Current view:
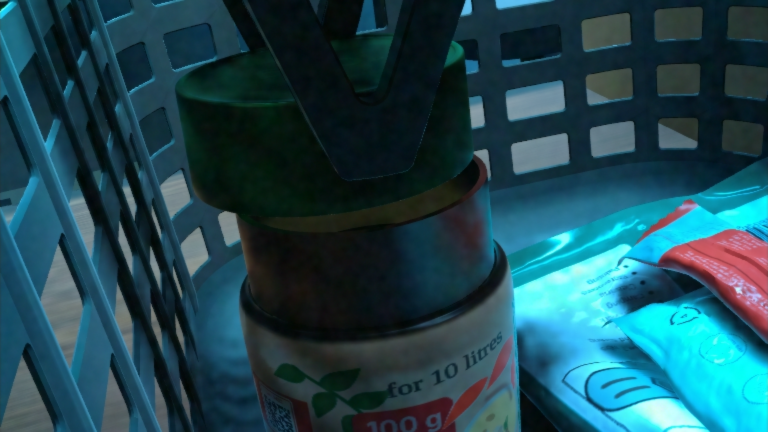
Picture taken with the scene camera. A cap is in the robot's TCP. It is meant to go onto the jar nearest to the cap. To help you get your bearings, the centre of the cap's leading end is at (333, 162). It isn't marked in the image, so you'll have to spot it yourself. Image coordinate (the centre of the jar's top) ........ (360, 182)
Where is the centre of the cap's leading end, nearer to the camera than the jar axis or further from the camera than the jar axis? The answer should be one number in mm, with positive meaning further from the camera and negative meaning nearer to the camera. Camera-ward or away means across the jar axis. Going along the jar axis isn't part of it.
+7.3

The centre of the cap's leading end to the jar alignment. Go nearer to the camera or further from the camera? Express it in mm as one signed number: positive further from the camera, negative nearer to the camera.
-7.3

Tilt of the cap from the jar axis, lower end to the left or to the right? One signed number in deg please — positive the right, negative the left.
-1

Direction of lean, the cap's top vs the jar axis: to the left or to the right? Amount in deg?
right, 1°
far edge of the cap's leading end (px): (329, 124)
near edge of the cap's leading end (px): (339, 214)
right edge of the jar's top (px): (486, 163)
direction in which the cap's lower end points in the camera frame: [0.11, 0.92, 0.38]

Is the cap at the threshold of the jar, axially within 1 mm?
no
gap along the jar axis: 3.2 mm
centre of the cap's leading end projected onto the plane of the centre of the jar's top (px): (335, 175)
